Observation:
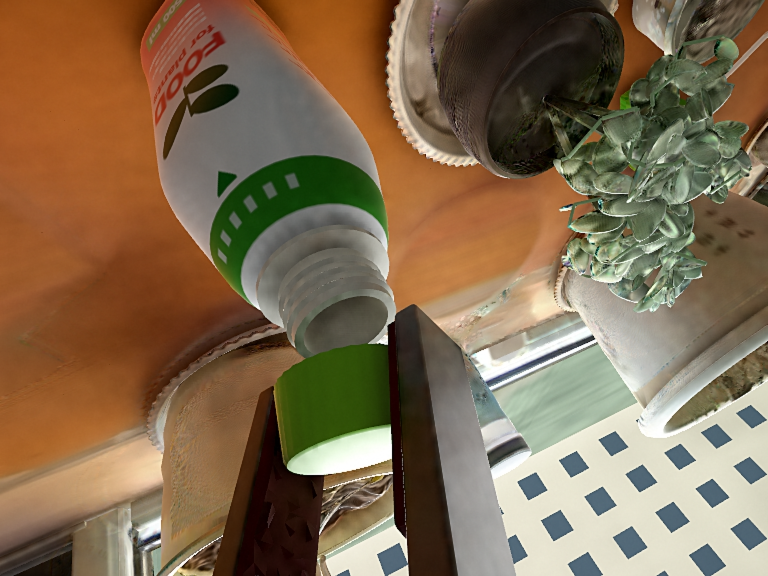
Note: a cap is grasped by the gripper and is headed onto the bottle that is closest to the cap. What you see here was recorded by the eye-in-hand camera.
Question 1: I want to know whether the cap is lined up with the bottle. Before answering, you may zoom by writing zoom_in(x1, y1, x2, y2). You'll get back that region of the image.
zoom_in(190, 230, 420, 460)
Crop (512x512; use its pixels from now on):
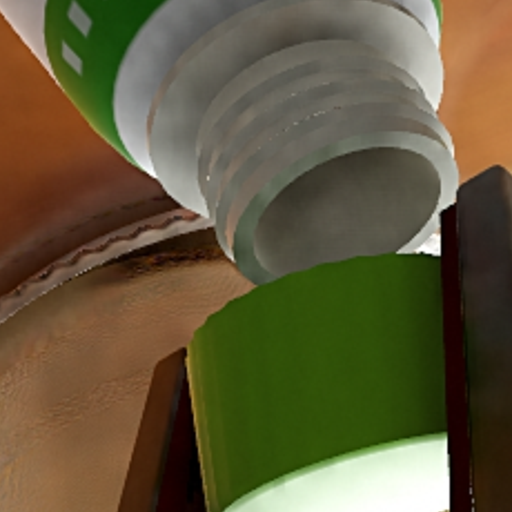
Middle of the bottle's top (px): (350, 218)
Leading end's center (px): (346, 330)
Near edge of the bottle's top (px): (320, 146)
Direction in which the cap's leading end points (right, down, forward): [-0.24, -0.81, 0.54]
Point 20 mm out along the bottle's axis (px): (427, 382)
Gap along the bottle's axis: 9.2 mm
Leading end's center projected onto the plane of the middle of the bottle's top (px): (316, 259)

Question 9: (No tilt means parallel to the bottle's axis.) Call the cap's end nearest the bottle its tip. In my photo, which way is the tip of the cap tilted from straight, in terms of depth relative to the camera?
Toward the camera

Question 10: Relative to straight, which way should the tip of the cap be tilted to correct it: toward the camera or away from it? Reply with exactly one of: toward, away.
away

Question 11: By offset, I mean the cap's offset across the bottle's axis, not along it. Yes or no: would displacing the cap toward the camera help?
Yes

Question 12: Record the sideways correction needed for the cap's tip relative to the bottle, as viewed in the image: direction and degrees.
Left, 10.6°

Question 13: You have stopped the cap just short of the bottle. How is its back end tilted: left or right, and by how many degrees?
Left, 10.6°
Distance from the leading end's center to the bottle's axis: 6.6 mm
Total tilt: 12.2 degrees
